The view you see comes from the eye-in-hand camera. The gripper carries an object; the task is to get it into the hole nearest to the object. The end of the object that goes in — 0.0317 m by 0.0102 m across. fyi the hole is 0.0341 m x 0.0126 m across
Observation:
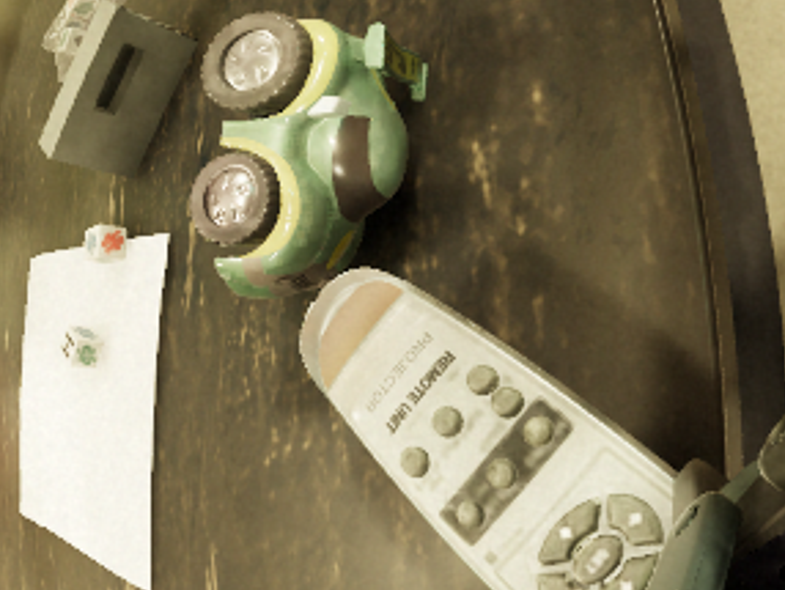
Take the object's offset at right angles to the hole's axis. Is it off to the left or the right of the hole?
left
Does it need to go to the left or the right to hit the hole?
right
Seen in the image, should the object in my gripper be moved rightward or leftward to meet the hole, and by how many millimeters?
Rightward, 12 mm
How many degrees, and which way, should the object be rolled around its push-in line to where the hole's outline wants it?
7° counterclockwise.
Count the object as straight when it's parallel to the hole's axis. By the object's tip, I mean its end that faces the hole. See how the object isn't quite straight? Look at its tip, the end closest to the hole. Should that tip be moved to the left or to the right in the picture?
Right
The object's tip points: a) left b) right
a
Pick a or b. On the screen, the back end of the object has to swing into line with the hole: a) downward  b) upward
b
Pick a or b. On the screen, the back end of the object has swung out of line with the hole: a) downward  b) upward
a
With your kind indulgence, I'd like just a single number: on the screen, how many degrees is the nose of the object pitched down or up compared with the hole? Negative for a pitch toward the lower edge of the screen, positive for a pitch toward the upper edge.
+7°
